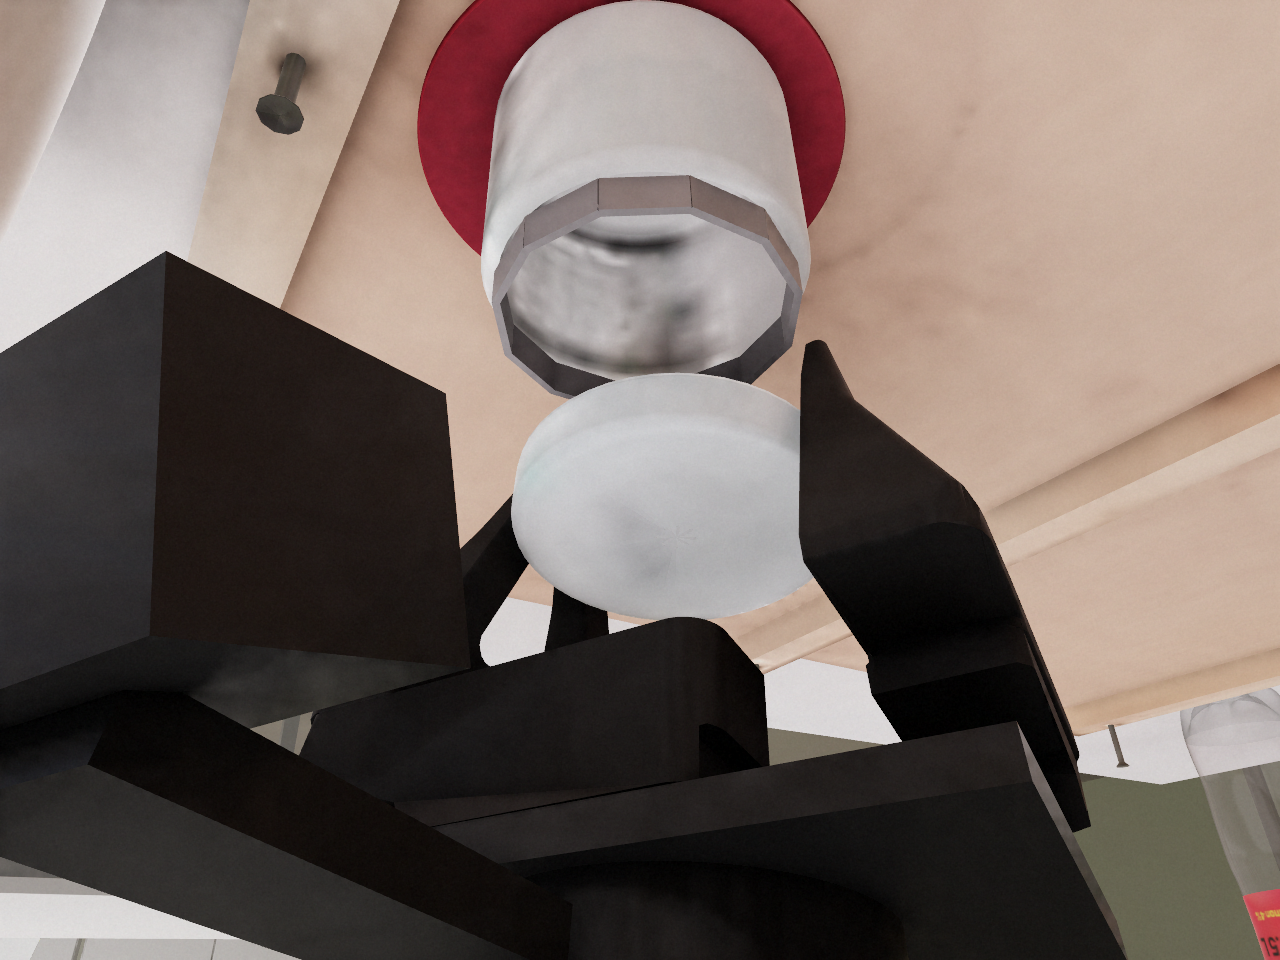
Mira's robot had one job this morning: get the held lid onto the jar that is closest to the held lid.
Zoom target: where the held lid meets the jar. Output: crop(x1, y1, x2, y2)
crop(320, 0, 1010, 690)
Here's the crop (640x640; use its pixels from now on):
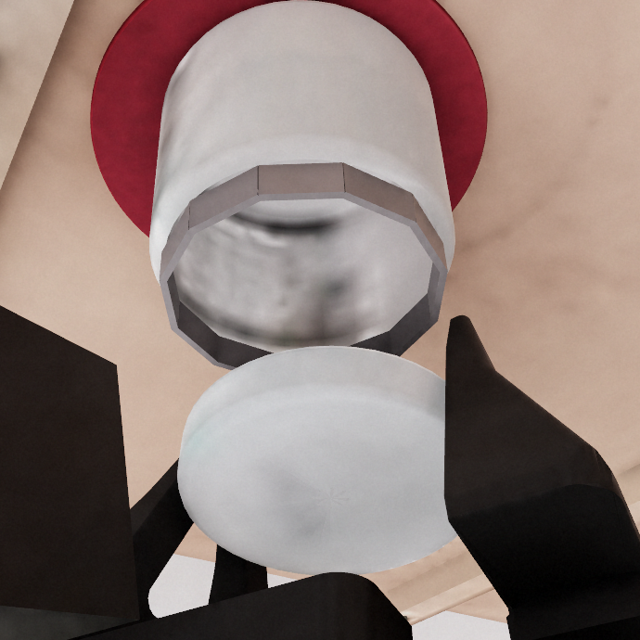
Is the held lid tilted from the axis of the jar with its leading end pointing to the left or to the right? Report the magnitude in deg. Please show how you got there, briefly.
Leading end at [330, 455]
10 mm back along its center line: [330, 494]
If it were straight, that would be at [332, 499]
The difference has a component of 2.2 px to the left
At about 5.05 px/mm, that's 2.2 / 5.05 = 0.4 mm
Its tail end leans asin(0.4 / 10) = 2° that way, so its leading end points to the right
=> right, 2 deg
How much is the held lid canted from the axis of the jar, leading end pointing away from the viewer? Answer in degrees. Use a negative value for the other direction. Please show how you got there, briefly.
If it were straight, the held lid would be seen about 60° from end-on
It's seen about 50° from end-on
Its tail end leans 60 - 50 = 10° toward the viewer, so its leading end points away from the viewer
=> 10
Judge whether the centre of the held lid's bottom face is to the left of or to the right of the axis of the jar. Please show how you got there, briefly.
Leading end at [330, 455], jar at [303, 300]
Gap along the axis ≈ 19.2 mm
Pushed straight on, it lands at [326, 379]
Its miss has a component of 19.4 px to the right
Scale that way ≈ 4.9 px/mm
Offset = 19.4 / 4.9 = 4.0 mm
=> right
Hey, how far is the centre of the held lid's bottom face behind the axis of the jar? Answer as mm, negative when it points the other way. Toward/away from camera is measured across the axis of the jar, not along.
26.1
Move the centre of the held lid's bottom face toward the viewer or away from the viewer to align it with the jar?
toward
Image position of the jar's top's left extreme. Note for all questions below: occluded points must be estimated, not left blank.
[161, 307]
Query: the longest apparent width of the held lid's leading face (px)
299 px
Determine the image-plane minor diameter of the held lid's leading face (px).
193 px
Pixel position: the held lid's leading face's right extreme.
[479, 454]
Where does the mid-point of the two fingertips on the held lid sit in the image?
[343, 388]
